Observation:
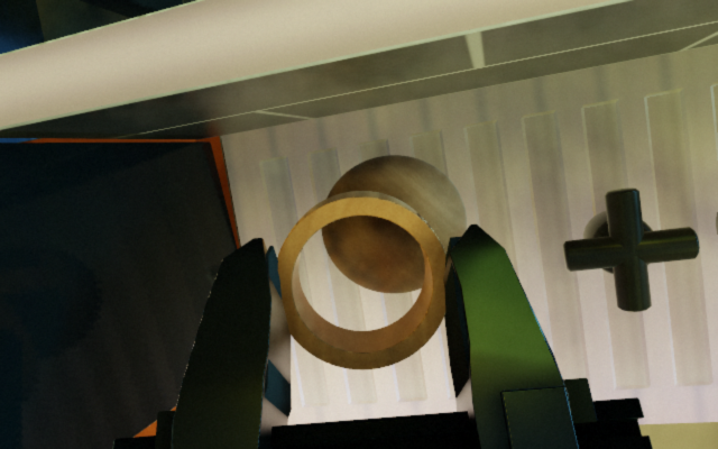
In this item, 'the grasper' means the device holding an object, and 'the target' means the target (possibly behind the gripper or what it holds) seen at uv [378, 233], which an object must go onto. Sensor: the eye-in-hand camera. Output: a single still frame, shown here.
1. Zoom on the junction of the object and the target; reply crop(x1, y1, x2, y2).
crop(220, 130, 480, 390)
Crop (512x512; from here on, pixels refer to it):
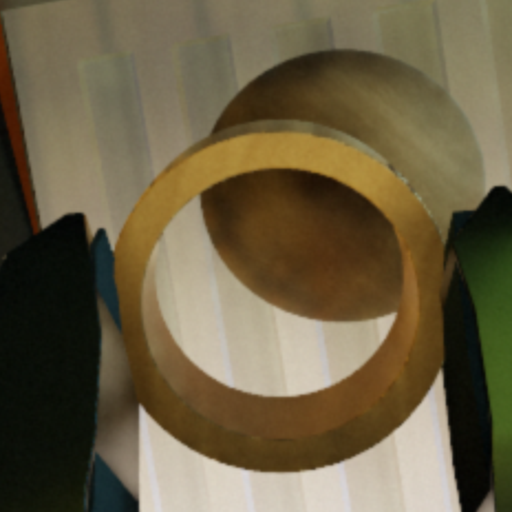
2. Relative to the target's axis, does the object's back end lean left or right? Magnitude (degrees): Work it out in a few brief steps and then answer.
Leading end at (279, 276)
10 mm back along its center line: (279, 295)
If it were straight, that would be at (261, 294)
The difference has a component of 18.2 px right
At about 8.03 px/mm, that's 18.2 / 8.03 = 2.3 mm
Its back end leans asin(2.3 / 10) = 13° that way, so its leading end points left
Answer: Right, 13°
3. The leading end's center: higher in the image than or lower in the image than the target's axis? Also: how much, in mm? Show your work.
Leading end at (279, 276), target at (312, 204)
Gap along the axis ≈ 4.6 mm
Pushed straight on, it lands at (286, 269)
Its miss has a component of 65.7 px down in the image
Scale that way ≈ 7.42 px/mm
Offset = 65.7 / 7.42 = 8.9 mm
Answer: Lower, 8.9 mm
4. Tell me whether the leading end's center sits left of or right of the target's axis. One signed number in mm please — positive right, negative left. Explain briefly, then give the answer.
Leading end at (279, 276), target at (312, 204)
Gap along the axis ≈ 4.6 mm
Pushed straight on, it lands at (286, 269)
Its miss has a component of 25.2 px left
Scale that way ≈ 7.37 px/mm
Offset = 25.2 / 7.37 = 3.4 mm
Answer: -3.4
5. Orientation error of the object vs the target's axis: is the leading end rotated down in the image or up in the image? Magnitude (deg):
0°
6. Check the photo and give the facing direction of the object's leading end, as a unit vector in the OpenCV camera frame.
[0.00, -0.14, 0.99]
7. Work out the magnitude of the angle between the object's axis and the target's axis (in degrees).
13°
